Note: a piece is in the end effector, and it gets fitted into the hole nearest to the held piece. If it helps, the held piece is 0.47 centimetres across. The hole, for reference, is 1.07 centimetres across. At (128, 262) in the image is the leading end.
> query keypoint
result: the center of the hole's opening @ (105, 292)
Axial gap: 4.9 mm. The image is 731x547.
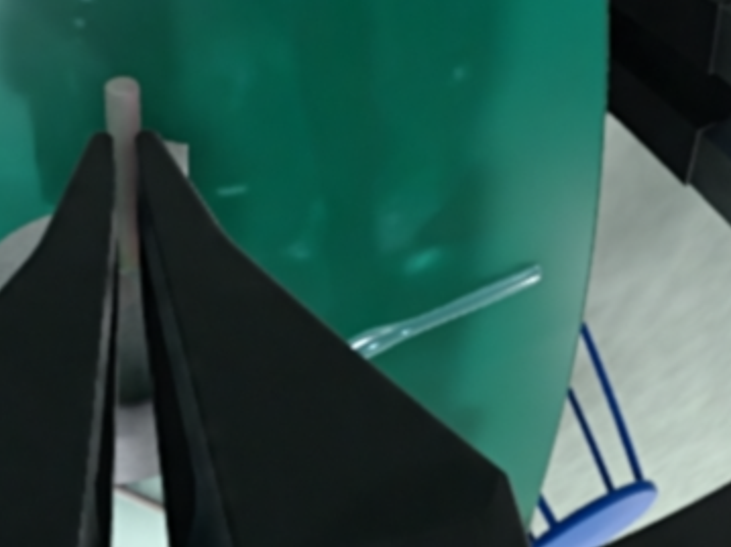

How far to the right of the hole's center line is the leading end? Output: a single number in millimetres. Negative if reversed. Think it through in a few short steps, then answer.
Leading end at (128, 262), hole at (105, 292)
Gap along the axis ≈ 4.9 mm
Pushed straight in, it lands at (129, 281)
Its miss has a component of 24.8 px right
Scale that way ≈ 5.79 px/mm
Offset = 24.8 / 5.79 = 4.3 mm
Final answer: 4.3
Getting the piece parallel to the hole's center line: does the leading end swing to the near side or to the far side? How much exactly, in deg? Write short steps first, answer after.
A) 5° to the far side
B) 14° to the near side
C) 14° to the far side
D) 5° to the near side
If it were straight, the piece would be seen about 46° from end-on
It's seen about 41° from end-on
Its tail end leans 46 - 41 = 5° to the near side, so its leading end points to the far side
Final answer: D
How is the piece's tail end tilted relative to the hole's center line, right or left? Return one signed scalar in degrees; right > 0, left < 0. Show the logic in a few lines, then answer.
Leading end at (128, 262)
30 mm back along its center line: (123, 127)
If it were straight, that would be at (118, 117)
The difference has a component of 4.1 px right
At about 6.81 px/mm, that's 4.1 / 6.81 = 0.6 mm
Its tail end leans asin(0.6 / 30) = 1° that way, so its leading end points left
Final answer: 1
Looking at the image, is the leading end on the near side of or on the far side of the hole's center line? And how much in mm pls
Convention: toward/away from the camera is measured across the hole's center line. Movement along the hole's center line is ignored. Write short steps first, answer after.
Leading end at (128, 262), hole at (105, 292)
Gap along the axis ≈ 4.9 mm
Pushed straight in, it lands at (129, 281)
Its miss has a component of 8.7 px to the far side
Scale that way ≈ 3.99 px/mm
Offset = 8.7 / 3.99 = 2.2 mm
Final answer: 2.2 mm to the far side
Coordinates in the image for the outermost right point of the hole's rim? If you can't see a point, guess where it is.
(136, 289)
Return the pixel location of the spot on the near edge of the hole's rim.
(106, 314)
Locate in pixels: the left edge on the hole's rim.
(73, 294)
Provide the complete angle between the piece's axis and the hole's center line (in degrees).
5
